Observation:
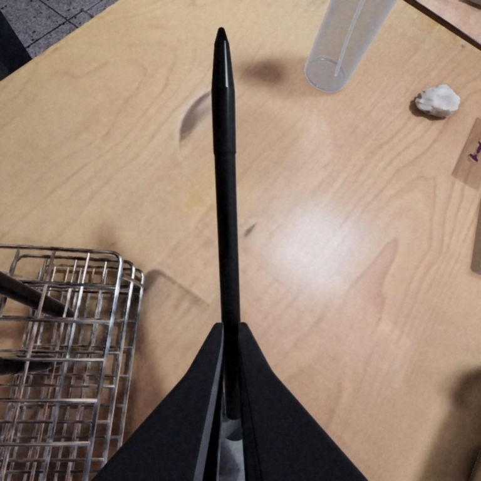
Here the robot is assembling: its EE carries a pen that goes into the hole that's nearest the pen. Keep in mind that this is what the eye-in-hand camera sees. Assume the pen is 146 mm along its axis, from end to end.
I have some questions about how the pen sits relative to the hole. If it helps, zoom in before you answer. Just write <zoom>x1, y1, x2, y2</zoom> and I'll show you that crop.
<zoom>180, 340, 310, 470</zoom>
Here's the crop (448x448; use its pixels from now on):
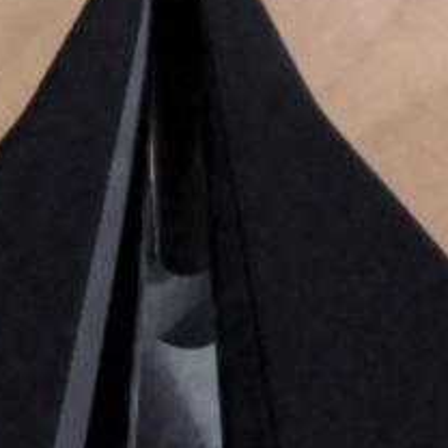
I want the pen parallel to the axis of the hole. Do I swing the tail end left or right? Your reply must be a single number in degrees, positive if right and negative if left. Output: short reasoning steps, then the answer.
Leading end at [187, 254]
30 mm back along its center line: [180, 27]
If it were straight, that would be at [236, 45]
The difference has a component of 59.1 px left
At about 8.66 px/mm, that's 59.1 / 8.66 = 6.8 mm
Its tail end leans asin(6.8 / 30) = 13° that way, so its leading end points right
=> 13
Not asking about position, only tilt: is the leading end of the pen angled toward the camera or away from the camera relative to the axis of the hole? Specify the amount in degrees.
toward, 3°
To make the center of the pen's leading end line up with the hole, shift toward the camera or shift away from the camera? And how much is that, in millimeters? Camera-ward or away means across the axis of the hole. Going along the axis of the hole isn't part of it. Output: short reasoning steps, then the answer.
Leading end at [187, 254], hole at [182, 300]
Gap along the axis ≈ 2.0 mm
Pushed straight in, it lands at [184, 267]
Its miss has a component of 31.9 px away from the camera
Scale that way ≈ 7.23 px/mm
Offset = 31.9 / 7.23 = 4.4 mm
=> toward, 4.4 mm
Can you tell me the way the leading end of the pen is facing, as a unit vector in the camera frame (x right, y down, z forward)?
[0.02, 0.99, 0.16]
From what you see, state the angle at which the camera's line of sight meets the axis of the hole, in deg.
42°
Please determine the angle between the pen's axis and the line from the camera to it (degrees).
49°
